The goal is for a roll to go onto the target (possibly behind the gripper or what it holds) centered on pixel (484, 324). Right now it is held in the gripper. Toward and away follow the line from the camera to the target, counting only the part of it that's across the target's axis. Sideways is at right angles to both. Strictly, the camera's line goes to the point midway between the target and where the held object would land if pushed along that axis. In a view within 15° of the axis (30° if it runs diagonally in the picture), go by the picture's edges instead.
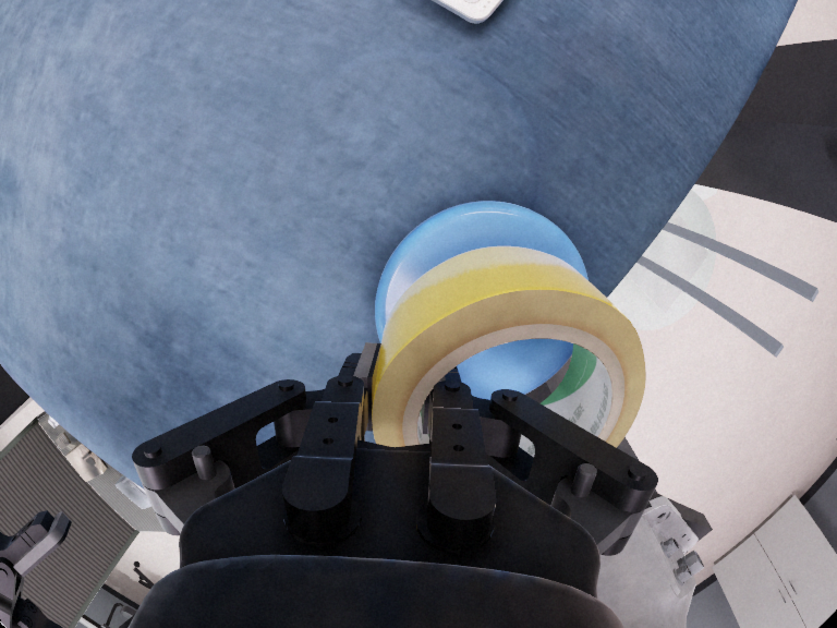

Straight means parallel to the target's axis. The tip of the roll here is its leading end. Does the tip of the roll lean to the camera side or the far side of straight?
It leans to the camera side, by 3°.
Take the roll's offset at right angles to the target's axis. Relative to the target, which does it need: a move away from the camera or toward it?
toward
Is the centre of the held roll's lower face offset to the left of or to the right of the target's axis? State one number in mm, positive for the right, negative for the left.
0
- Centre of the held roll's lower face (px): x=496, y=356
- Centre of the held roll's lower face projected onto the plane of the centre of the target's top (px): x=494, y=349
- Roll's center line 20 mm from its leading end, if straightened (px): x=504, y=379
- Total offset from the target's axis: 15 mm
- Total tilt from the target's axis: 3°
